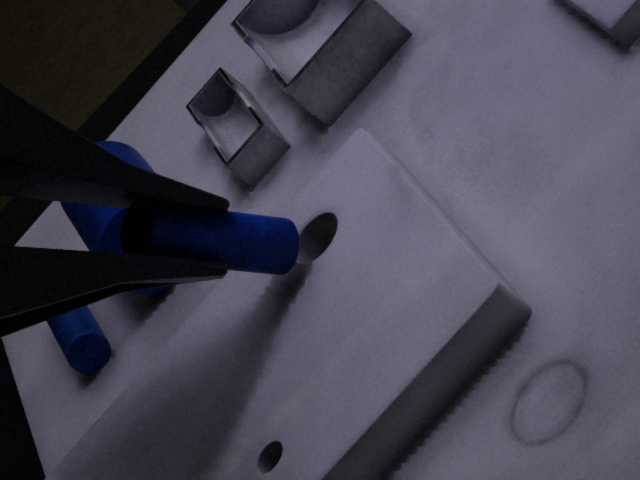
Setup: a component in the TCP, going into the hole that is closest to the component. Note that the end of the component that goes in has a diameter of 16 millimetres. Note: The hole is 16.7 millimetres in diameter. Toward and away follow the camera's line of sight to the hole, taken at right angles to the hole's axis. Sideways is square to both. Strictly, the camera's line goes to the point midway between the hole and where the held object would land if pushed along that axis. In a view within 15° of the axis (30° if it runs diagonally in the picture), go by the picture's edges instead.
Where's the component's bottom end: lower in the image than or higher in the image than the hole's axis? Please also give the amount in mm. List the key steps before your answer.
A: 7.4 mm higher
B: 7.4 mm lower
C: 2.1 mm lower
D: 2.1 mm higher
Leading end at [283, 246], hole at [315, 237]
Gap along the axis ≈ 7.2 mm
Pushed straight in, it lands at [301, 260]
Its miss has a component of 26.1 px down in the image
Scale that way ≈ 3.54 px/mm
Offset = 26.1 / 3.54 = 7.4 mm
Answer: B

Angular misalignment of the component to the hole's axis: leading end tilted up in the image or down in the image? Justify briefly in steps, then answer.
Leading end at [283, 246]
30 mm back along its center line: [194, 236]
If it were straight, that would be at [206, 188]
The difference has a component of 45.7 px down in the image
At about 3.7 px/mm, that's 45.7 / 3.7 = 12.4 mm
Its tail end leans asin(12.4 / 30) = 24° that way, so its leading end points up in the image
Answer: Up

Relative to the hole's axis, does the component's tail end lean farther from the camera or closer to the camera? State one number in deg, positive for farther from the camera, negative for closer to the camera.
-12
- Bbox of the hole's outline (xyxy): [293, 212, 336, 263]
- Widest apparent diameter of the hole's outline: 60 px
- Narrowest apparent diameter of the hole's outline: 30 px
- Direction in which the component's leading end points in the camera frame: [0.79, 0.09, 0.61]
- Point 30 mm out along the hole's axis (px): [239, 179]
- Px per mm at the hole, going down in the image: 3.5
